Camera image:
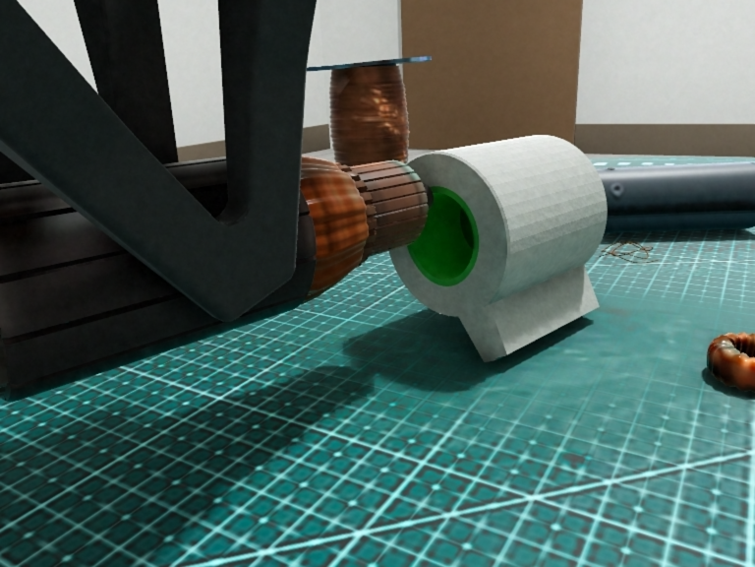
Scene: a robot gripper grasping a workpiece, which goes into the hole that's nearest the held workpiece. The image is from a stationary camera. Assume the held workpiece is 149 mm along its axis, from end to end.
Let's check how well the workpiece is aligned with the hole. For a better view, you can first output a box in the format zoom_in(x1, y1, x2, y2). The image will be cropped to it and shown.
zoom_in(280, 40, 550, 310)
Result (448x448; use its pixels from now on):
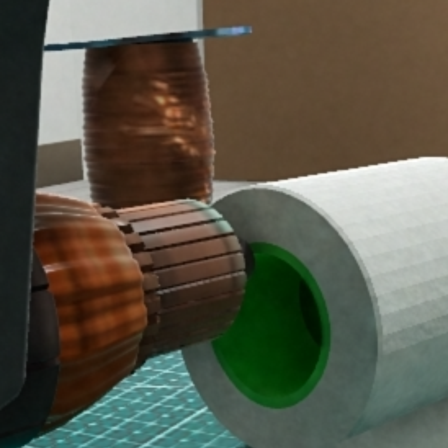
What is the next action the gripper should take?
Shift the workpiece 10.0 mm down in the image. Then push it straight in.
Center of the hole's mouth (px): x=265, y=327
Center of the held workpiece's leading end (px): x=239, y=259
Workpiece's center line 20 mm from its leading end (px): x=133, y=285
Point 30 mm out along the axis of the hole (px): x=99, y=375
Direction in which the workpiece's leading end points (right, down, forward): [0.72, -0.25, 0.64]
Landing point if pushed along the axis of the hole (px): x=246, y=258
